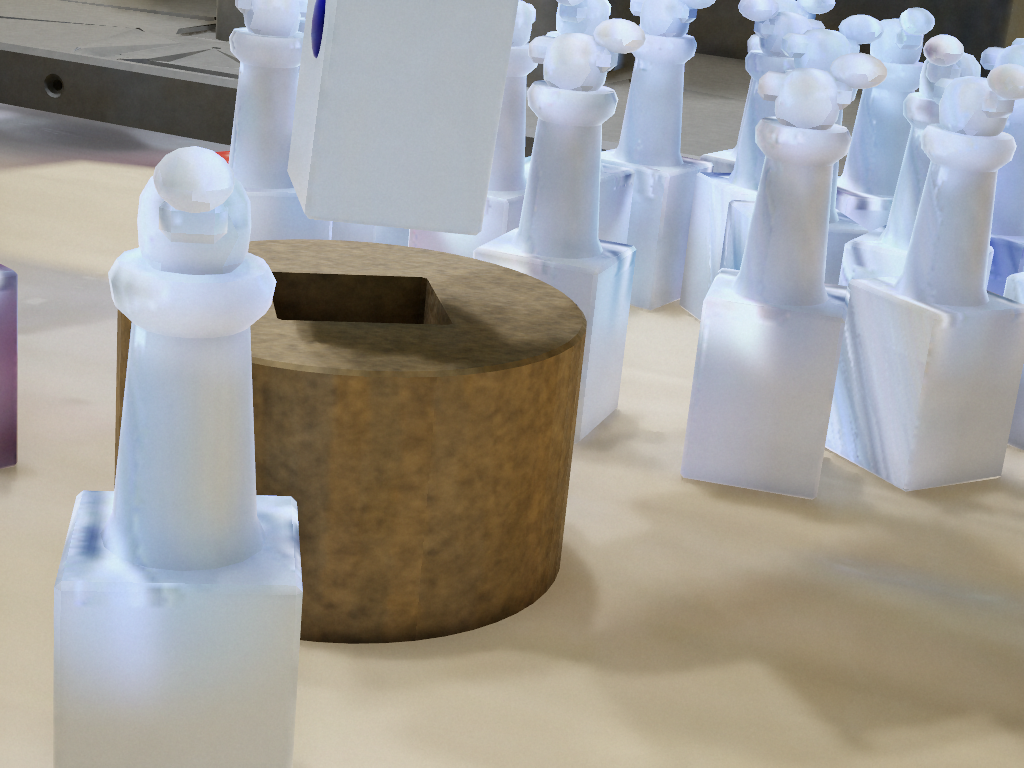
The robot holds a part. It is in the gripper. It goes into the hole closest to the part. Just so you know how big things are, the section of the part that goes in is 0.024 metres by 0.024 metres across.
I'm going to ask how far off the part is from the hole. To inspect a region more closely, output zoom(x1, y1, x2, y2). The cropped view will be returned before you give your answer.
zoom(10, 0, 630, 620)
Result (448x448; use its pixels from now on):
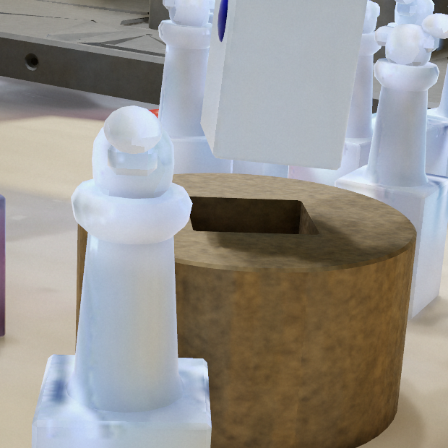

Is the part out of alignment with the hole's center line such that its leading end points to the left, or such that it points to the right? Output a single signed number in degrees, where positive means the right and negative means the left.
-3.9

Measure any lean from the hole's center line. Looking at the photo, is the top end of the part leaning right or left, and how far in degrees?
Right, 3.9°

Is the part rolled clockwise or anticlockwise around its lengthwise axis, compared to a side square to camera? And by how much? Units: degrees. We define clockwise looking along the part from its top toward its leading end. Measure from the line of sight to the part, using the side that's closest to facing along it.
Anticlockwise, 10.6°

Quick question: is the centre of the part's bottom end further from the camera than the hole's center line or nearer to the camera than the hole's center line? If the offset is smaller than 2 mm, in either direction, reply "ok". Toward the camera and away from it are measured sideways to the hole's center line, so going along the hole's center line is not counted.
Nearer

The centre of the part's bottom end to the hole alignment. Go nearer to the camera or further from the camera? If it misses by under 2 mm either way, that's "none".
Further

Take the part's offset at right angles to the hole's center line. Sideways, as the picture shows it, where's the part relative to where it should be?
Too far right

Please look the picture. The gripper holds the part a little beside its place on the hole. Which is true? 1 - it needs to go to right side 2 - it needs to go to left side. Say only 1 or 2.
2

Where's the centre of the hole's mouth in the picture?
(250, 214)

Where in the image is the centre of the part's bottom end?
(267, 148)

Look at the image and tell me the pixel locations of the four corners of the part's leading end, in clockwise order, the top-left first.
(199, 126), (316, 138), (340, 171), (212, 158)

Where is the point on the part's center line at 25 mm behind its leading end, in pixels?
(286, 18)

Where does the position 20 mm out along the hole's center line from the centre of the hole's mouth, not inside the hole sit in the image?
(256, 117)

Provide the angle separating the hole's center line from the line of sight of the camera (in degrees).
73.9°

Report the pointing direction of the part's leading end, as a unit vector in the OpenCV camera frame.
[-0.16, 0.93, 0.33]

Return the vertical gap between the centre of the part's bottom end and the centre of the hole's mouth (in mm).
16 mm

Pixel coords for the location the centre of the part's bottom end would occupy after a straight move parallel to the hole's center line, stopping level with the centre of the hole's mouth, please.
(262, 226)
